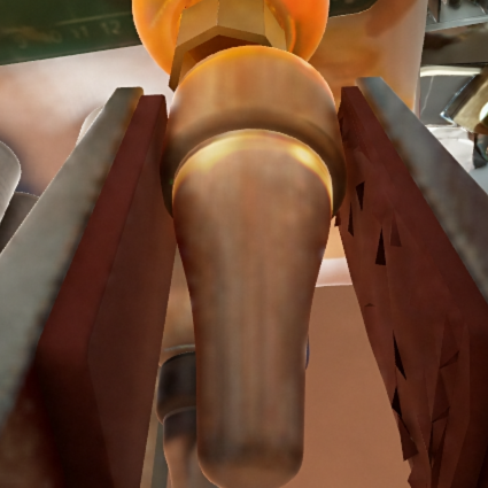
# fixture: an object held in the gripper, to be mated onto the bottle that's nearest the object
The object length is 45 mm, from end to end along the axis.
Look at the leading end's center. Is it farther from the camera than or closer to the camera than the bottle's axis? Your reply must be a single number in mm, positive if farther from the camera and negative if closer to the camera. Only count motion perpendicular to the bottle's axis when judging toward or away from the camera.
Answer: +1.4

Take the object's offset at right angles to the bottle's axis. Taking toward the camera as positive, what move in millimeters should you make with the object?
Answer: 1.4 mm

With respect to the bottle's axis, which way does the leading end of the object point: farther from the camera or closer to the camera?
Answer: Farther

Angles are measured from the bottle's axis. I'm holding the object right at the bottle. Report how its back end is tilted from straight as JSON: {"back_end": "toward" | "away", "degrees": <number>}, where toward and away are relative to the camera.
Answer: {"back_end": "toward", "degrees": 4}

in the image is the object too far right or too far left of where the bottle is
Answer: too far right

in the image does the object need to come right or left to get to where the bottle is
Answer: left
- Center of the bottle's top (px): (227,78)
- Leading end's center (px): (253,117)
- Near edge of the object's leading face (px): (255,44)
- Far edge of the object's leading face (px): (251,179)
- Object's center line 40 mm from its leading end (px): (251,409)
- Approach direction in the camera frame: [-0.01, -0.64, 0.77]
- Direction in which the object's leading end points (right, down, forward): [0.00, -0.58, 0.82]
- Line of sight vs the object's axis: 35°
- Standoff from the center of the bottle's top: 7.3 mm
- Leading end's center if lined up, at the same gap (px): (226,109)
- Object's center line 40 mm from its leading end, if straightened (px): (257,426)
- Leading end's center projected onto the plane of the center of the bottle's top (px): (252,86)
